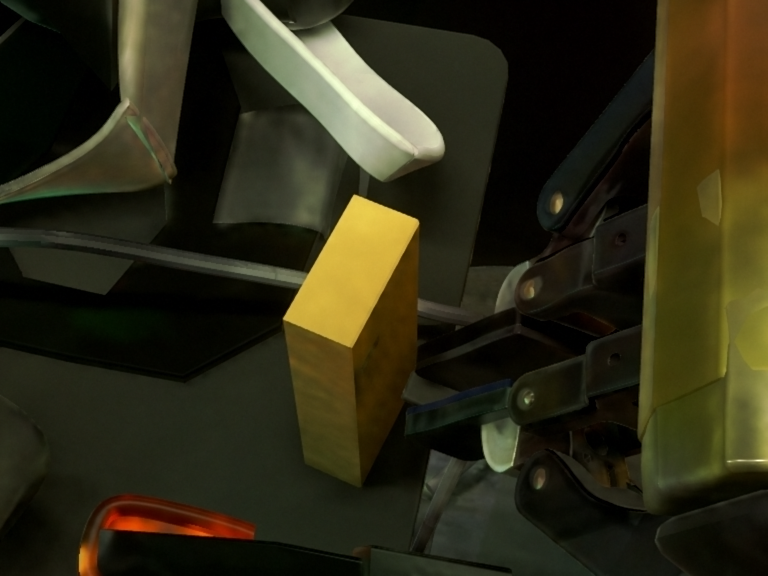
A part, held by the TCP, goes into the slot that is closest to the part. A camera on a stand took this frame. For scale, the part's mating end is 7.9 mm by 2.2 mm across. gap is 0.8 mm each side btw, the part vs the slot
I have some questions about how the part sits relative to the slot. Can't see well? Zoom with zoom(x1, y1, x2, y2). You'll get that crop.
zoom(340, 310, 450, 420)
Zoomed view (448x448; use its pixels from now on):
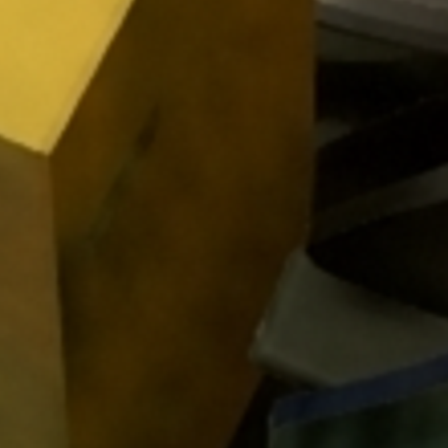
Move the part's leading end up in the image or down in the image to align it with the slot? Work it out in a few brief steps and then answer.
Leading end at (271, 300), slot at (123, 179)
Gap along the axis ≈ 9.1 mm
Pushed straight in, it lands at (129, 240)
Its miss has a component of 53.9 px down in the image
Scale that way ≈ 17.42 px/mm
Offset = 53.9 / 17.42 = 3.1 mm
So: up
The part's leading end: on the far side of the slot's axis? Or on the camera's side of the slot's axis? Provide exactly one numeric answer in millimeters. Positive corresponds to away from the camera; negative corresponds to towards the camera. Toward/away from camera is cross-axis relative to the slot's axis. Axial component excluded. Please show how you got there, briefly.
Leading end at (271, 300), slot at (123, 179)
Gap along the axis ≈ 9.1 mm
Pushed straight in, it lands at (129, 240)
Its miss has a component of 29.5 px away from the camera
Scale that way ≈ 3.57 px/mm
Offset = 29.5 / 3.57 = 8.3 mm
So: 8.3
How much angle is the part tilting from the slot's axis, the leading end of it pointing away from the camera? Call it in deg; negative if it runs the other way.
-19
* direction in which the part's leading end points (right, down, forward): [-0.90, -0.42, -0.11]
